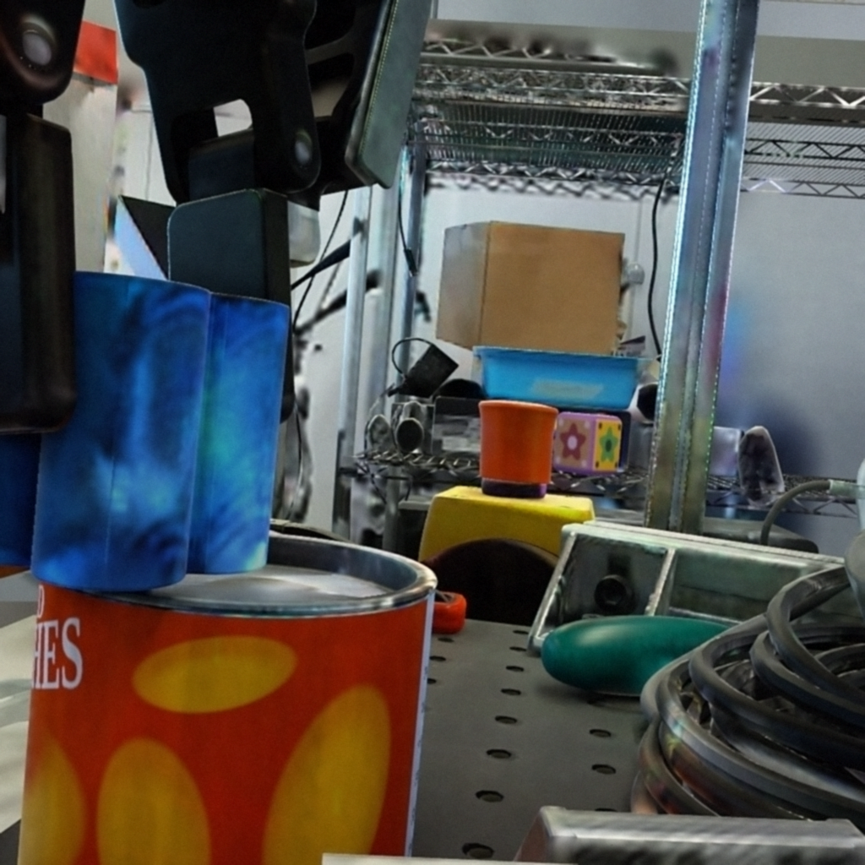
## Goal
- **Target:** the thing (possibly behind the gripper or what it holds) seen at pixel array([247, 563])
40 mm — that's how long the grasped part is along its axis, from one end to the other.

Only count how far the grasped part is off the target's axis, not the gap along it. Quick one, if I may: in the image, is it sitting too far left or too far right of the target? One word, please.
left

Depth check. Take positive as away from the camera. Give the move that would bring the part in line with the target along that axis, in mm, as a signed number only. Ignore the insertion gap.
+13.8
